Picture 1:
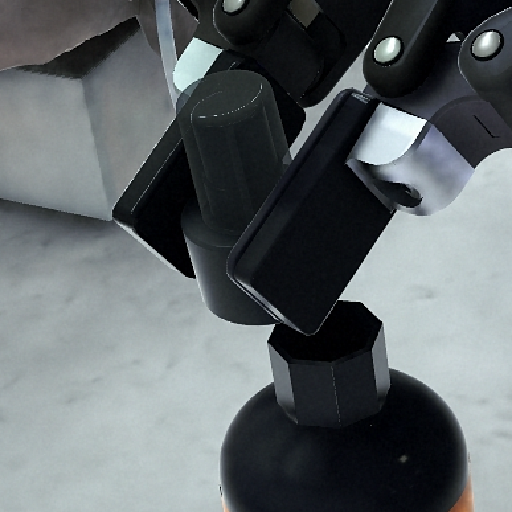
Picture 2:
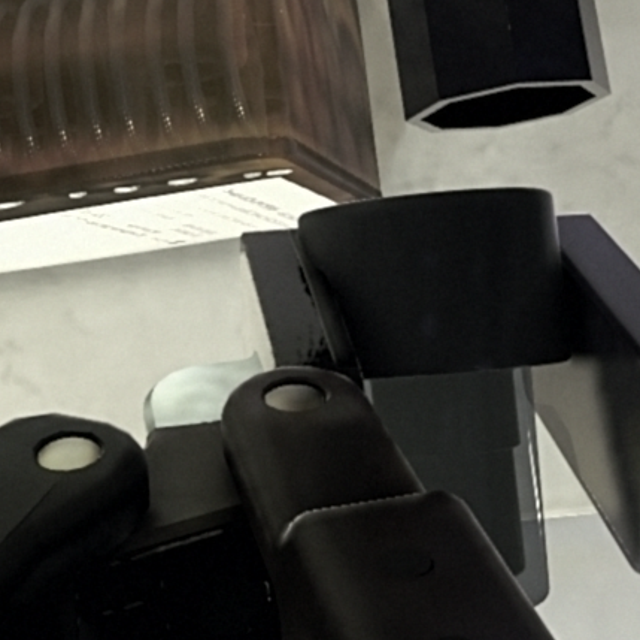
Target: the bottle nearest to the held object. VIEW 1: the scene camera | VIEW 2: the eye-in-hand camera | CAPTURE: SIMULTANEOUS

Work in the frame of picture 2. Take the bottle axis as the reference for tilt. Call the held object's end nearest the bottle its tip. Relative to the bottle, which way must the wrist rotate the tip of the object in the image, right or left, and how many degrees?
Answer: Left, 3 degrees
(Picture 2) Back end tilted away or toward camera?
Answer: away
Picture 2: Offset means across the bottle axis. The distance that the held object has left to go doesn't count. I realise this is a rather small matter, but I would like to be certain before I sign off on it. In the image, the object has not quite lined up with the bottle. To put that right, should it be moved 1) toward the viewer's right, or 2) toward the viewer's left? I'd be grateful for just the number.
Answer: 1
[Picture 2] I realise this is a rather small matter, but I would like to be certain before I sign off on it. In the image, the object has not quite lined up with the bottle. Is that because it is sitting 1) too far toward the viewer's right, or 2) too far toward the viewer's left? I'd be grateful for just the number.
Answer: 2
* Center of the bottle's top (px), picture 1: (324, 331)
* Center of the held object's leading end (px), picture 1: (272, 281)
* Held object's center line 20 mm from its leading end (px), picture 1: (248, 191)
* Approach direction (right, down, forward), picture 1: [0.14, 0.82, 0.56]
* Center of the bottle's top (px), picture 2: (506, 108)
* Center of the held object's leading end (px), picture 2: (422, 202)
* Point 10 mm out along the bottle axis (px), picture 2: (522, 203)
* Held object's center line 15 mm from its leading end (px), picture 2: (438, 350)
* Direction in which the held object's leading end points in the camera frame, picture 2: [-0.08, -0.99, 0.13]
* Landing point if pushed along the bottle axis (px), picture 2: (411, 123)
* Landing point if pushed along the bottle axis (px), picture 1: (278, 319)
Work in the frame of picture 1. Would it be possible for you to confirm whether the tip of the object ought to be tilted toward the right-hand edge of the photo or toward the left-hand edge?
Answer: It ought to be tilted toward the left-hand edge.
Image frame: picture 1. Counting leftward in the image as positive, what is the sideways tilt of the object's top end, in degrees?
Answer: 5°
